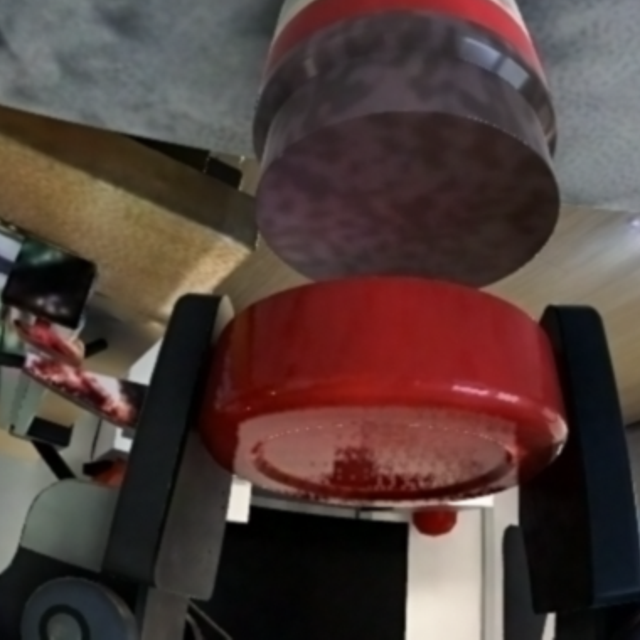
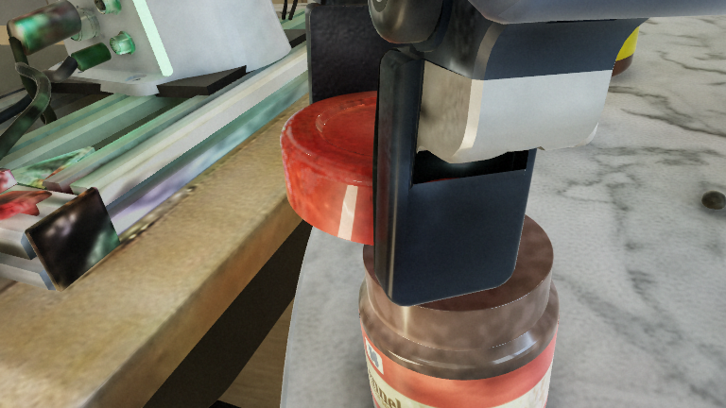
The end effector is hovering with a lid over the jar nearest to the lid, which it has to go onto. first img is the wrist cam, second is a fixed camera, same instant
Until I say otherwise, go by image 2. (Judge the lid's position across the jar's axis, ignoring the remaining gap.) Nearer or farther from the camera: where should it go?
farther

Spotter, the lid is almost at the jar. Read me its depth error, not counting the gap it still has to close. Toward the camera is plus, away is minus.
+1 mm

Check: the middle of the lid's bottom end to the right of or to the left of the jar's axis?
Left

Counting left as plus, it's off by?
11 mm

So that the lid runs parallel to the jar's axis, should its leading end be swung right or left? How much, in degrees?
6 degrees right

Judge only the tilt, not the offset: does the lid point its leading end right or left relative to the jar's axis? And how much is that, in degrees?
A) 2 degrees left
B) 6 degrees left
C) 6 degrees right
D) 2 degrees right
B

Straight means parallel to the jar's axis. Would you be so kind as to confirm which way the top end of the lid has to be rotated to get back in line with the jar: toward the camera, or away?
Toward
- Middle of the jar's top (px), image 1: (407, 227)
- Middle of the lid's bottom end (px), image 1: (383, 377)
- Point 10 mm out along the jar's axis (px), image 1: (408, 295)
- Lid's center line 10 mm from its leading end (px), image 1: (382, 449)
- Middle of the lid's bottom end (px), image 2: (398, 184)
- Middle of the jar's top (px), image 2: (454, 244)
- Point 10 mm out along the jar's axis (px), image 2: (453, 205)
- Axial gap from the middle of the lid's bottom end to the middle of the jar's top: 16 mm
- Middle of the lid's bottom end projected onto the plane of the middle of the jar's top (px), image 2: (404, 250)
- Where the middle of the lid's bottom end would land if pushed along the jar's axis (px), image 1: (385, 270)
